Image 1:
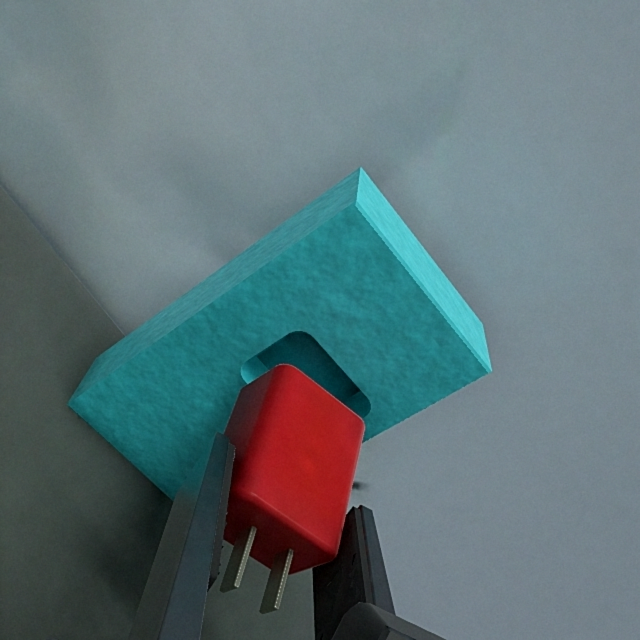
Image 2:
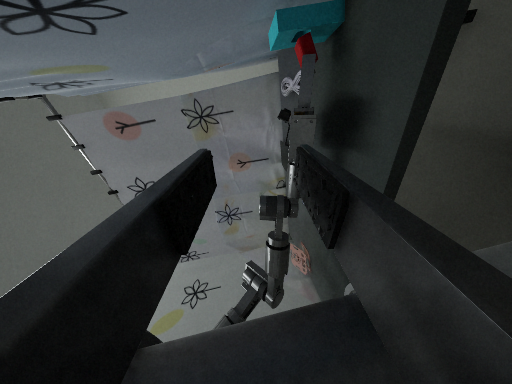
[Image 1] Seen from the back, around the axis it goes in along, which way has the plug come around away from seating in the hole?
Counterclockwise
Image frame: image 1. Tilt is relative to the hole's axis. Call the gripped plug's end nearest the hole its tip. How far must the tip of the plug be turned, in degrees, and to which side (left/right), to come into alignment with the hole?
5 degrees, left
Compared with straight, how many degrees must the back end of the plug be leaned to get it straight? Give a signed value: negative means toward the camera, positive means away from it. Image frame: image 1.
-15°
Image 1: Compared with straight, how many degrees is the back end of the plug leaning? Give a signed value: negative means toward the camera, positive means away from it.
+15°
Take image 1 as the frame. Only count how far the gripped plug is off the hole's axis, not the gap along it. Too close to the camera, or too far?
Too far.
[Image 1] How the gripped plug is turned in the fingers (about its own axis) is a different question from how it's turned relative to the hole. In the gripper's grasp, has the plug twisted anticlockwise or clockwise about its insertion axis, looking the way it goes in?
Clockwise
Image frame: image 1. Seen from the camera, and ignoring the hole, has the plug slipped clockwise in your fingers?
Yes
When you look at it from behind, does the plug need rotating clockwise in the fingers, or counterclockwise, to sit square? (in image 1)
counterclockwise
